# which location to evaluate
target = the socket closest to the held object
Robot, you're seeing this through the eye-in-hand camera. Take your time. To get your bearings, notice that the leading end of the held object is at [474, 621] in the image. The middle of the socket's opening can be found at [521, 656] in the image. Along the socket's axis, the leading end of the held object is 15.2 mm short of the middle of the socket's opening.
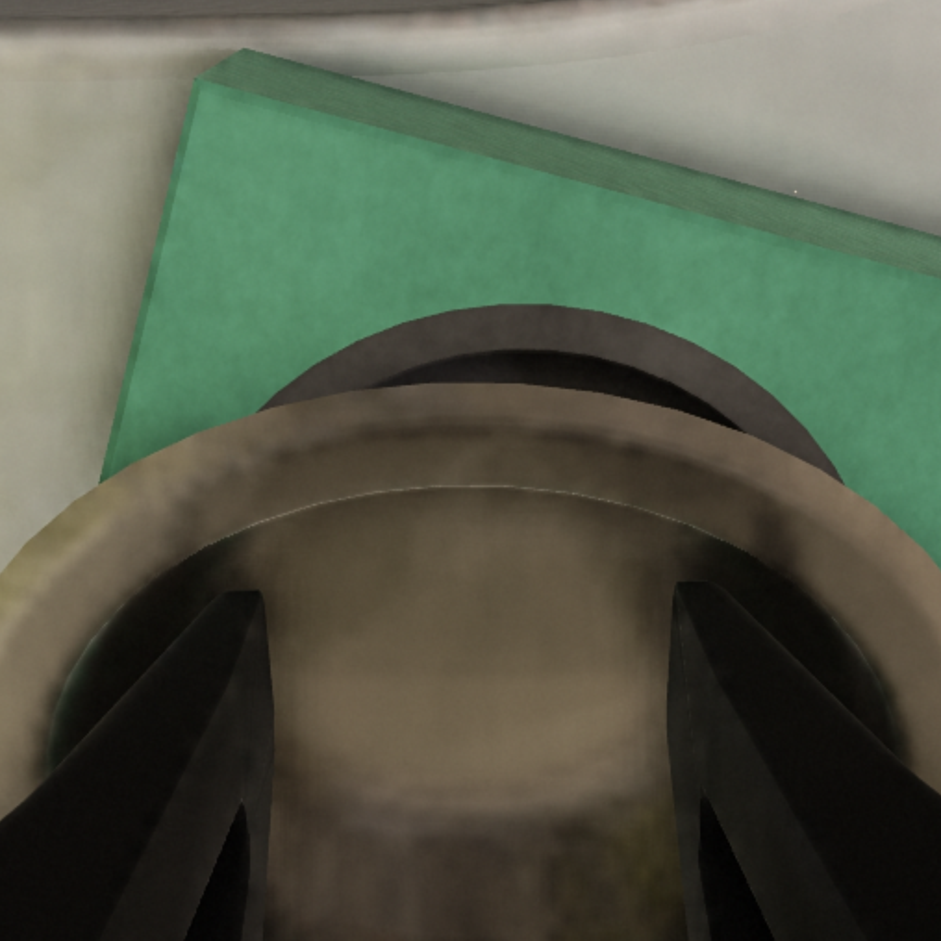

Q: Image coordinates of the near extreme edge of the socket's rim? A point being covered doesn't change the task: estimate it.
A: [515, 348]
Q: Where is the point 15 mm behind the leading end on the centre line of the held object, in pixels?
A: [473, 785]
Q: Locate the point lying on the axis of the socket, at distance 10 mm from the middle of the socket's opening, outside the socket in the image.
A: [524, 715]
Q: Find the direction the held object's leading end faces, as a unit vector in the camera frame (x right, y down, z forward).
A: [0.00, -0.52, 0.86]
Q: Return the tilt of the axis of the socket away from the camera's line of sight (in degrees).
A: 27 degrees
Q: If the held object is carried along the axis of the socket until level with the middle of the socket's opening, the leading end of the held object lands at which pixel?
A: [475, 540]
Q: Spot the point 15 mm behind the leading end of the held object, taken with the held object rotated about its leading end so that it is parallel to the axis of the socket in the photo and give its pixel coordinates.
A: [473, 723]
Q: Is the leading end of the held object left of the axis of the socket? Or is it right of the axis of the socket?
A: left
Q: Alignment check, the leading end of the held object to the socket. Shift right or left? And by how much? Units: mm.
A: right, 3.7 mm
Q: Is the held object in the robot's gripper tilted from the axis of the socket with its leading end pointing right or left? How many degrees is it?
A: right, 1 degree
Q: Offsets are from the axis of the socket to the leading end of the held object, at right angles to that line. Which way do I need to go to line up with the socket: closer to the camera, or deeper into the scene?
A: Deeper into the scene.
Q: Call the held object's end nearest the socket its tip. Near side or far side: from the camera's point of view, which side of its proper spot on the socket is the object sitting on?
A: Near side
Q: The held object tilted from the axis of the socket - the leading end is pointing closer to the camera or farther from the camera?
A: closer
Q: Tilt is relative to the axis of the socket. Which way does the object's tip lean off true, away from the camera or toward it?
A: Toward
